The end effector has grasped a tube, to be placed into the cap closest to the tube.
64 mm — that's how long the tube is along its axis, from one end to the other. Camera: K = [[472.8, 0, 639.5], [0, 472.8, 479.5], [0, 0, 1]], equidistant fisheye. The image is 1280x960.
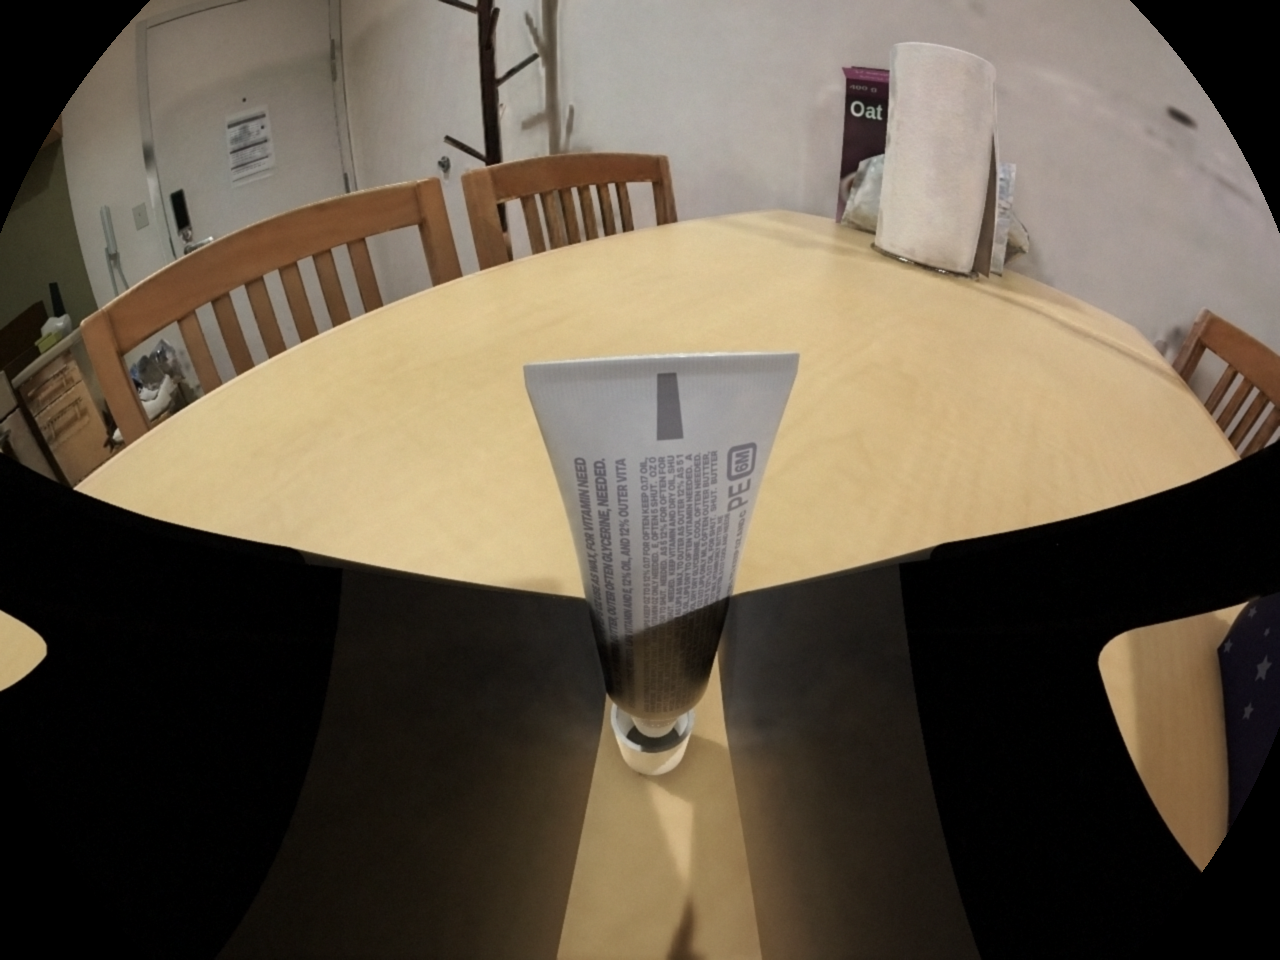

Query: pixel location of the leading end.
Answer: [654, 721]
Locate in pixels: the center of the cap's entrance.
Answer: [652, 714]
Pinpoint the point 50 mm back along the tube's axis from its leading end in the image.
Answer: [664, 488]
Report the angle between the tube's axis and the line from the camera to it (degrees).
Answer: 27°
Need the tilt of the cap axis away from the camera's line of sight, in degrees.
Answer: 22°
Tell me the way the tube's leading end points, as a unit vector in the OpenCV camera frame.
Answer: [0.00, 0.83, 0.56]
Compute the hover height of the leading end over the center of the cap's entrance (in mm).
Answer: 1.2 mm
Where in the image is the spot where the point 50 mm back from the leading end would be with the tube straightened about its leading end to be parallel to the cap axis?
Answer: [658, 518]
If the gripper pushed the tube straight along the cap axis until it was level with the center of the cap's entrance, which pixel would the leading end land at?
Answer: [654, 724]
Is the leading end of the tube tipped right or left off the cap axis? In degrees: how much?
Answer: Left, 1°
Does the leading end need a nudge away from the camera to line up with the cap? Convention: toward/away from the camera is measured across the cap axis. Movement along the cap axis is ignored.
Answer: Yes
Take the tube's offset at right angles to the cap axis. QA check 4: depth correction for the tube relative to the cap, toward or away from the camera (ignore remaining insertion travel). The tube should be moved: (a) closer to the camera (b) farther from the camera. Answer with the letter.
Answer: b
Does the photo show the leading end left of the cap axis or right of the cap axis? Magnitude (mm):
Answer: Right, 0.4 mm
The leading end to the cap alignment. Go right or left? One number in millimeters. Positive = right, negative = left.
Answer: -0.4
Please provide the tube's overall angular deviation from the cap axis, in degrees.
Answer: 5°
